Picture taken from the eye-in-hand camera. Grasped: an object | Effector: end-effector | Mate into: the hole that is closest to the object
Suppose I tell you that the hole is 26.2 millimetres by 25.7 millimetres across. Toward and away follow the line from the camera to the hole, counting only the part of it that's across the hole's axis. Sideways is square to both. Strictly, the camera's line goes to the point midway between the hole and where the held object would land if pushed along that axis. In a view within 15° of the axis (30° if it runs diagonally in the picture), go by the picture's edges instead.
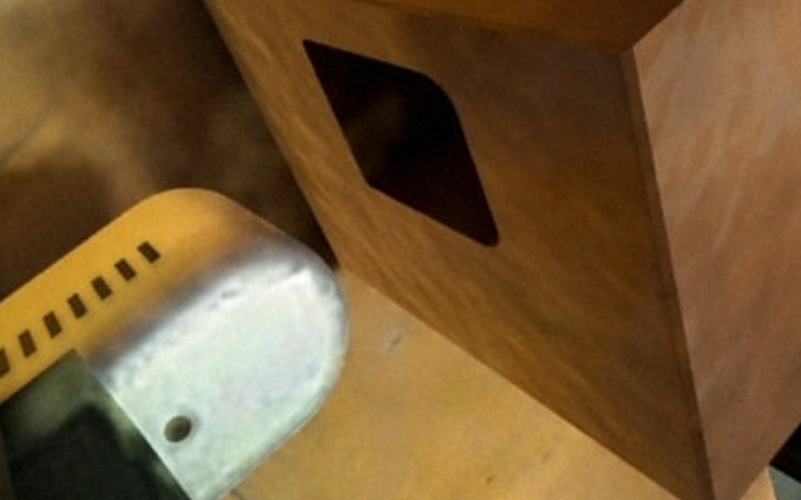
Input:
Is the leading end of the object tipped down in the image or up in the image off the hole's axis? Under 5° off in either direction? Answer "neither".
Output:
neither

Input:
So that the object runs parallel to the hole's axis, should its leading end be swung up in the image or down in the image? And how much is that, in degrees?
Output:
up, 1°

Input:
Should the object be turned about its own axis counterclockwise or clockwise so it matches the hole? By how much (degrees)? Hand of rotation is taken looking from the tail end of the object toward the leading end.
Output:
clockwise, 8°

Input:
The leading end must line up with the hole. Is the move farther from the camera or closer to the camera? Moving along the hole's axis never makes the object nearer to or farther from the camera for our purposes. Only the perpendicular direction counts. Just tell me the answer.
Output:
closer

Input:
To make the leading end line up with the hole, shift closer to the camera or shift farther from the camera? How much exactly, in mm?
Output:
closer, 1.8 mm

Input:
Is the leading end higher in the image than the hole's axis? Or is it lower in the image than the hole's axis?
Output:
lower

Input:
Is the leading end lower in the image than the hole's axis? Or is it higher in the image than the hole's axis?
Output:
lower
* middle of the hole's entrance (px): (398, 142)
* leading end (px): (292, 247)
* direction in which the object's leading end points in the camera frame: [0.77, -0.57, 0.28]
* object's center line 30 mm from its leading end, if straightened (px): (77, 428)
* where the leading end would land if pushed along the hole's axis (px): (401, 155)
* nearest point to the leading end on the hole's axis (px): (287, 234)
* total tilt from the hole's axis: 1°
